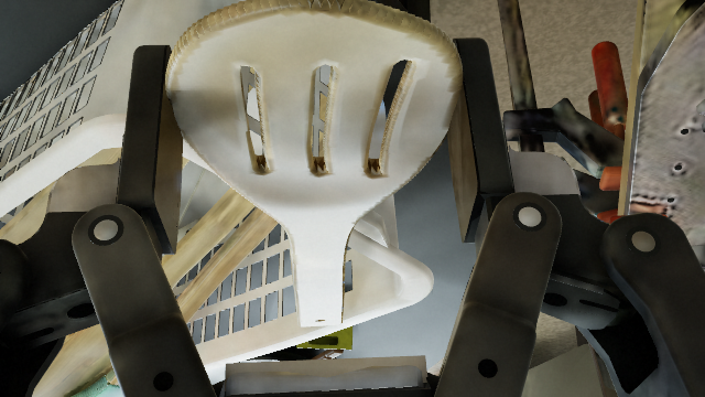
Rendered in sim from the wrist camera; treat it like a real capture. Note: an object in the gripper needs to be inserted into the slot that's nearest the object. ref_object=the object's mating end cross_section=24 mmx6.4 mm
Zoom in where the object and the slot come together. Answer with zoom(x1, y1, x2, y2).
zoom(280, 270, 400, 390)
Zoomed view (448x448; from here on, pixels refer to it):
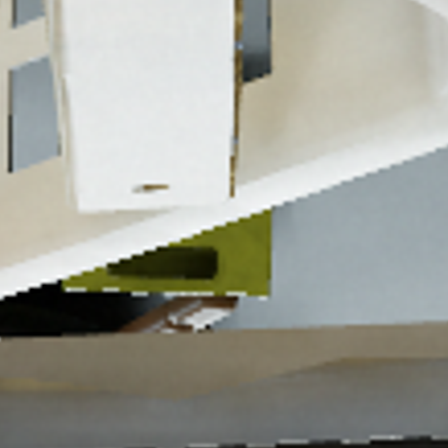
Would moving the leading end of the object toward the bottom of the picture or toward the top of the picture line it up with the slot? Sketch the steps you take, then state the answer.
Leading end at (149, 188), slot at (161, 262)
Gap along the axis ≈ 220.0 mm
Pushed straight in, it lands at (173, 213)
Its miss has a component of 48.7 px toward the top of the picture
Scale that way ≈ 4.68 px/mm
Offset = 48.7 / 4.68 = 10.4 mm
Answer: down
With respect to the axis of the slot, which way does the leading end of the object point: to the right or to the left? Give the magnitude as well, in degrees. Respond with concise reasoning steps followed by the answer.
Leading end at (149, 188)
50 mm back along its center line: (152, 120)
If it were straight, that would be at (140, 177)
The difference has a component of 12.2 px to the right
At about 7.95 px/mm, that's 12.2 / 7.95 = 1.5 mm
Its tail end leans asin(1.5 / 50) = 2° that way, so its leading end points to the left
Answer: left, 2°
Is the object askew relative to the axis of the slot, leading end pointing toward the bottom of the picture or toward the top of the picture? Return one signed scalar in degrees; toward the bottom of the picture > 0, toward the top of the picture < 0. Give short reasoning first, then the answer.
Leading end at (149, 188)
50 mm back along its center line: (152, 120)
If it were straight, that would be at (140, 177)
The difference has a component of 57.7 px toward the top of the picture
At about 8.02 px/mm, that's 57.7 / 8.02 = 7.2 mm
Its tail end leans asin(7.2 / 50) = 8° that way, so its leading end points toward the bottom of the picture
Answer: 8
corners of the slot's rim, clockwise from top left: (105, 243), (218, 247), (217, 280), (103, 276)
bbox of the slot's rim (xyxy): [103, 243, 218, 280]
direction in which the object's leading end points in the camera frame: [-0.05, 0.32, 0.95]
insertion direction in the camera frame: [-0.02, 0.18, 0.98]
